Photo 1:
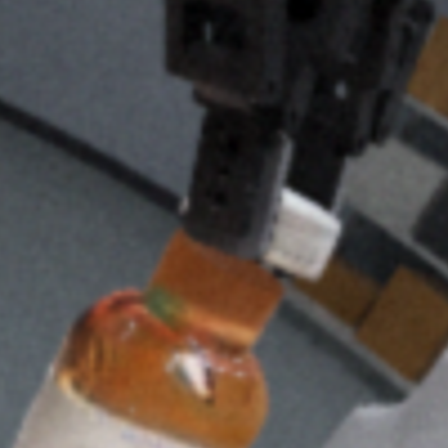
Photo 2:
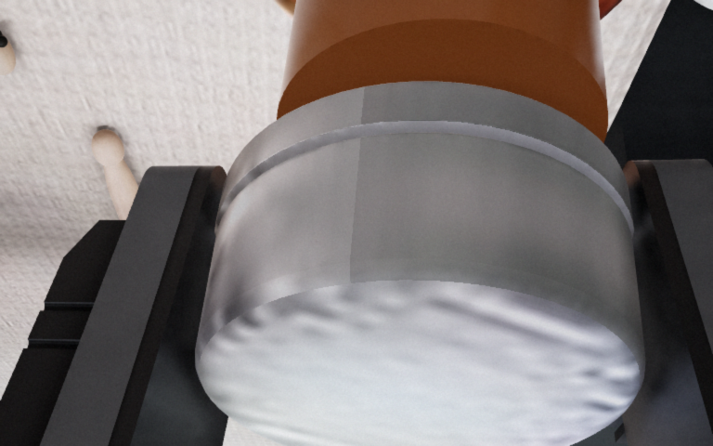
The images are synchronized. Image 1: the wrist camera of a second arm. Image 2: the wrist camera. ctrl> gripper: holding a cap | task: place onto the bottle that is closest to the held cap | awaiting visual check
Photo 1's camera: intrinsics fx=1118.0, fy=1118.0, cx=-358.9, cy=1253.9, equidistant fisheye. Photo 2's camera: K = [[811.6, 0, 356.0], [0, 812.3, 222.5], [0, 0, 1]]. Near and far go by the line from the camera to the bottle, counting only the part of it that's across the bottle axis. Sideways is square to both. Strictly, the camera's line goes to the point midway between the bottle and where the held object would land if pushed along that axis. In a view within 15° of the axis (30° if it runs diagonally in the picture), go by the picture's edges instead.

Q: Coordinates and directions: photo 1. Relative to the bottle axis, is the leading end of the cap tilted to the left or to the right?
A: Right

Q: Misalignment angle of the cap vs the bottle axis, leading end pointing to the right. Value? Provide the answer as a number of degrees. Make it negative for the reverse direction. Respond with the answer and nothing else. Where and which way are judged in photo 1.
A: 3.9

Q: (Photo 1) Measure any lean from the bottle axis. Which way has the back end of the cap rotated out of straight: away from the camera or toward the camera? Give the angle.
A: Away from the camera, 2.2°

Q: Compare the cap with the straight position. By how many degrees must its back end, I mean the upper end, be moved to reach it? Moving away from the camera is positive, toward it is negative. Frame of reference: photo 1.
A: -2.2°

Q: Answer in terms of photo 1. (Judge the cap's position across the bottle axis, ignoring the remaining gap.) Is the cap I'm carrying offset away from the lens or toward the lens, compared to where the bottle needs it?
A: It's offset toward the lens.

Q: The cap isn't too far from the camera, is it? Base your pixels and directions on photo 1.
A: No, it isn't.

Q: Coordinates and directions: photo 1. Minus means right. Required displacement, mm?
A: 2.3 mm

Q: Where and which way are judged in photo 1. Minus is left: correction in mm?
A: -2.3 mm

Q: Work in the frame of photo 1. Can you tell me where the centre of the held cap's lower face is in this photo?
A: (250, 243)

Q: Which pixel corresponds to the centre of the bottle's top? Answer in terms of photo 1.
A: (230, 260)

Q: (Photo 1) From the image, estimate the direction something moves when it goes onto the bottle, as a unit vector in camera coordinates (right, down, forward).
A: [-0.13, 0.28, 0.95]

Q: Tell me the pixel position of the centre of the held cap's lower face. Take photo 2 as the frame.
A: (421, 223)

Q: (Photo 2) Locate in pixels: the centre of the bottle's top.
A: (438, 138)

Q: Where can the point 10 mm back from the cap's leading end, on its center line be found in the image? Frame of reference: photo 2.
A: (421, 308)

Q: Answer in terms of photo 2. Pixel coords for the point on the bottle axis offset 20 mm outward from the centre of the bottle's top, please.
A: (438, 313)

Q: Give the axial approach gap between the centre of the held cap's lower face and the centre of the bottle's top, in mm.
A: 8.5 mm

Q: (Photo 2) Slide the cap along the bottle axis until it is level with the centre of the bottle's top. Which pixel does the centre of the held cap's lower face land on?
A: (422, 155)

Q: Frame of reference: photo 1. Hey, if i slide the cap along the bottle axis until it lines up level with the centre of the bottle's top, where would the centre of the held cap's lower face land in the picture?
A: (237, 266)

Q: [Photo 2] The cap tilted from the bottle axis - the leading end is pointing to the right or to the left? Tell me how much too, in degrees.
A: Left, 0.7 deg

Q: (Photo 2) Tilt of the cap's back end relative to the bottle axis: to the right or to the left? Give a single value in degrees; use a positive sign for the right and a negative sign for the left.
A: 0.7
